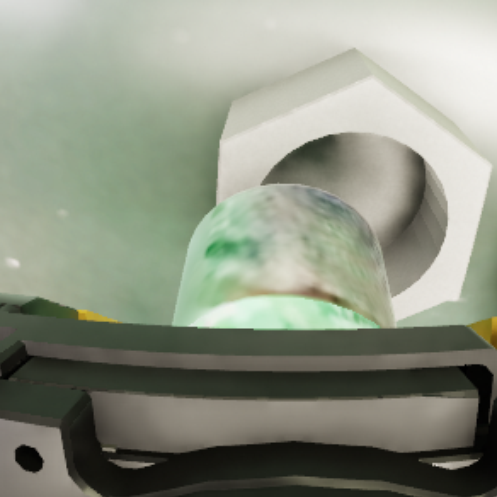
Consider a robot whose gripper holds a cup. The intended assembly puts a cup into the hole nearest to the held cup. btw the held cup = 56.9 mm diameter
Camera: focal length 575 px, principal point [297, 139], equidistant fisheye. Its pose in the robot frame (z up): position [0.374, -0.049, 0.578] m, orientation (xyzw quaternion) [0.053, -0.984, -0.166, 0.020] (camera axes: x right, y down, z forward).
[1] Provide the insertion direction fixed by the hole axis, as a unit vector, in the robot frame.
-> [0.00, 0.00, -1.00]

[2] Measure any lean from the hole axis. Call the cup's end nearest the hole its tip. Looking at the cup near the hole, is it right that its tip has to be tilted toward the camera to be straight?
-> No

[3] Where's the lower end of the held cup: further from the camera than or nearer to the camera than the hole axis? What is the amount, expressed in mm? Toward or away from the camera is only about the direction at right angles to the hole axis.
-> 8.7 mm further

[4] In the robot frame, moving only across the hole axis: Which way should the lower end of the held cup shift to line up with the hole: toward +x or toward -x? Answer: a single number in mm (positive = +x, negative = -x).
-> -18.0

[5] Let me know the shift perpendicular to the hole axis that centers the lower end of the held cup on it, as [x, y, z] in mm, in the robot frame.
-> [-18.0, -12.9, 0.0]

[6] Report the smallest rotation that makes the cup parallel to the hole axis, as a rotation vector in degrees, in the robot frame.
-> [2, 0, 0]

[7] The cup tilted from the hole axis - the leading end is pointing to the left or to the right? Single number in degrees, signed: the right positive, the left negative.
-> 0.5

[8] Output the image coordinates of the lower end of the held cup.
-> [284, 269]

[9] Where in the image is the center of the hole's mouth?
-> [350, 227]

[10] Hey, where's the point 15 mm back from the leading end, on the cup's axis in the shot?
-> [284, 300]

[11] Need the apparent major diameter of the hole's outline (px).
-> 200

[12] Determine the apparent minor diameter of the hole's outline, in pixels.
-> 175

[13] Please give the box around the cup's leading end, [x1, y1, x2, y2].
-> [187, 181, 381, 342]

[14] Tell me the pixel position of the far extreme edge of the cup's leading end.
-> [295, 342]

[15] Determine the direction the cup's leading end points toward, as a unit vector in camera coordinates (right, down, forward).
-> [-0.02, -0.36, 0.93]

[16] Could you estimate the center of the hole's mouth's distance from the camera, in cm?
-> 16.9 cm

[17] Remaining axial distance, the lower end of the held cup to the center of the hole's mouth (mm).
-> 5.4 mm

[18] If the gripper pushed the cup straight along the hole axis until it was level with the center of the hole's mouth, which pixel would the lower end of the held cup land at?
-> [284, 260]

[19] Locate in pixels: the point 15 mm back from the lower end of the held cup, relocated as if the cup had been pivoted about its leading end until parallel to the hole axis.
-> [284, 299]
